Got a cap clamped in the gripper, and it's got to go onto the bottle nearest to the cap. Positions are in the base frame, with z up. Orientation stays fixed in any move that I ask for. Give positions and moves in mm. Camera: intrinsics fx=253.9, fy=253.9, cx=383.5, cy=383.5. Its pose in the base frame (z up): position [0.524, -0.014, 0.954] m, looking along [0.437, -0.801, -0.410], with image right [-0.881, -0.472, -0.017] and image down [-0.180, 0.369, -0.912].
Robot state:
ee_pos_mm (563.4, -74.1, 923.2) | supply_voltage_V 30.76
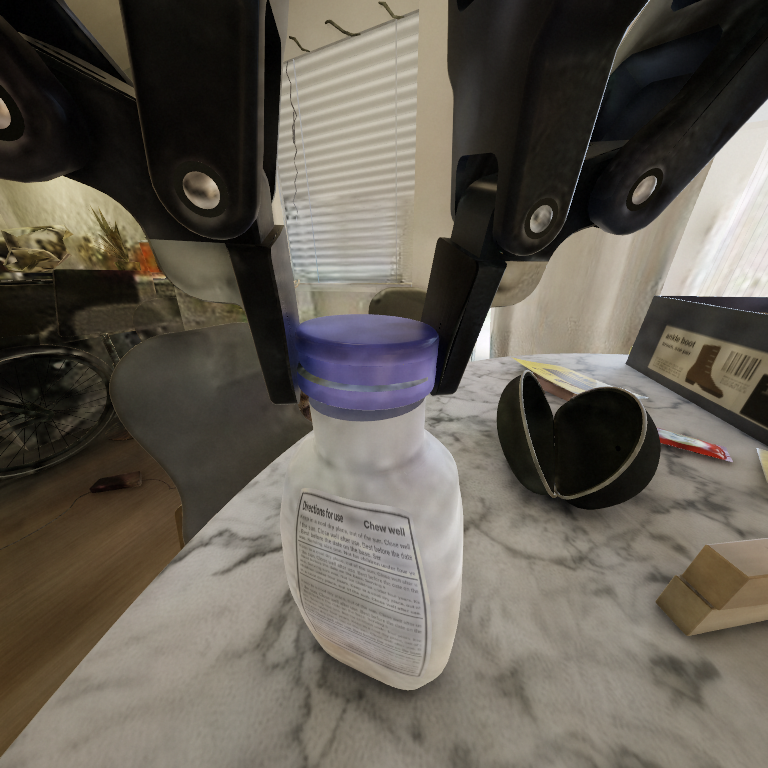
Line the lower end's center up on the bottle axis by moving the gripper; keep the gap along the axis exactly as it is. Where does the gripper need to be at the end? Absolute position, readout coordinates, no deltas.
(563.4, -74.1, 923.2)
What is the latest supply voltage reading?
30.76 V
